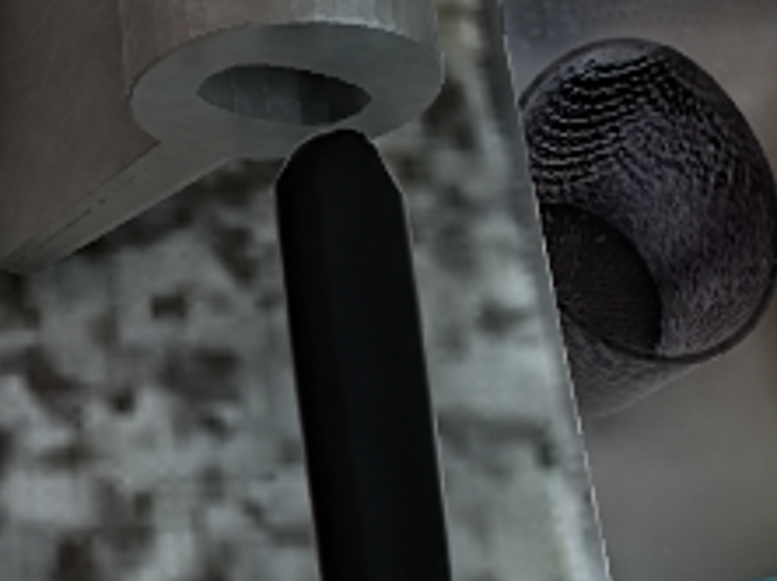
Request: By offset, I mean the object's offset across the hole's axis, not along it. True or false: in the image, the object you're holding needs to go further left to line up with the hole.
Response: True
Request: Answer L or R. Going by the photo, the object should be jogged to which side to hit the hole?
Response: L
